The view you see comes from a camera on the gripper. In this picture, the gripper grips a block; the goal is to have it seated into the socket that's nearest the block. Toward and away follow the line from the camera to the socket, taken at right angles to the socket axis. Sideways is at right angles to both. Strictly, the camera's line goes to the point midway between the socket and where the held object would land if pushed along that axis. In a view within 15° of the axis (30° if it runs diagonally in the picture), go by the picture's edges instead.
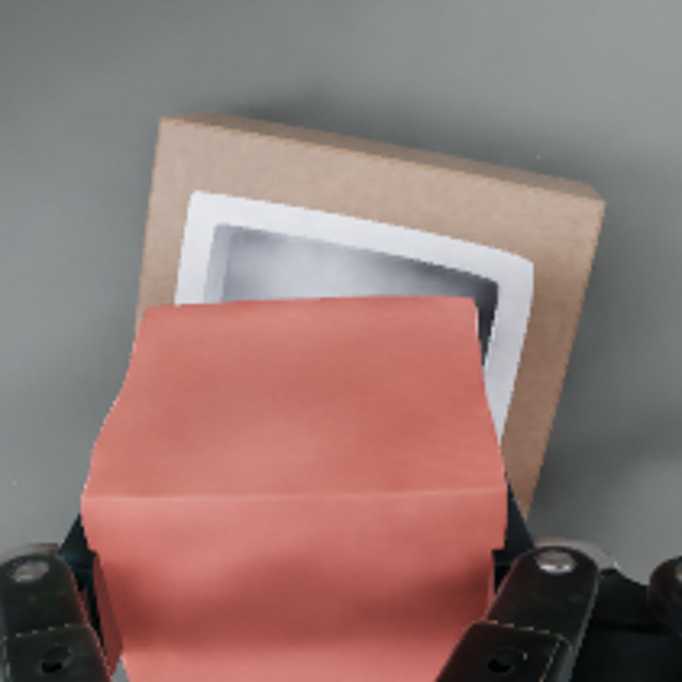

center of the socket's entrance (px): (334, 379)
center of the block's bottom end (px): (317, 428)
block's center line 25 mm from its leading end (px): (316, 506)
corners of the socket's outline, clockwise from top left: (213, 218), (508, 278), (449, 530), (182, 466)
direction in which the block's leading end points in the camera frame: [-0.02, -0.44, 0.90]
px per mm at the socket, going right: 4.4
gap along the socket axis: 20.5 mm
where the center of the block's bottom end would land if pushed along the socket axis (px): (336, 395)

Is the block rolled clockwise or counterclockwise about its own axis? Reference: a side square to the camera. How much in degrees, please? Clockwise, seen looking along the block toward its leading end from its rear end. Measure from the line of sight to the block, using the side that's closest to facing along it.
4 degrees counterclockwise

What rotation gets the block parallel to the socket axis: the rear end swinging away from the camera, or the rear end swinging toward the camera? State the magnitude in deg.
7 degrees toward

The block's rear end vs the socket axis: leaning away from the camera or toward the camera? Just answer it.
away

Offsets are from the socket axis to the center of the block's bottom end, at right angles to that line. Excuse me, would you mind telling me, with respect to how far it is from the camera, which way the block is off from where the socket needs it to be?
Too far from the camera

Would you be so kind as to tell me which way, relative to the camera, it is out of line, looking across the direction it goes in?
Away from the camera

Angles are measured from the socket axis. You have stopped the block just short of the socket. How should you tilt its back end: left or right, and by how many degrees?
Left, 16°

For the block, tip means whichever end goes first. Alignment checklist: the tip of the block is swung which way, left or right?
left

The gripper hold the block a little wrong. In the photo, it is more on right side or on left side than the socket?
Right side

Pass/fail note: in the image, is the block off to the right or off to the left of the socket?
Off to the right

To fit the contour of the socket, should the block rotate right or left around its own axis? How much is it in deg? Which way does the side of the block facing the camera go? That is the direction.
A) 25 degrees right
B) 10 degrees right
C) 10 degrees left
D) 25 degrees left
B

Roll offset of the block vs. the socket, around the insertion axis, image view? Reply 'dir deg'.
ccw 10
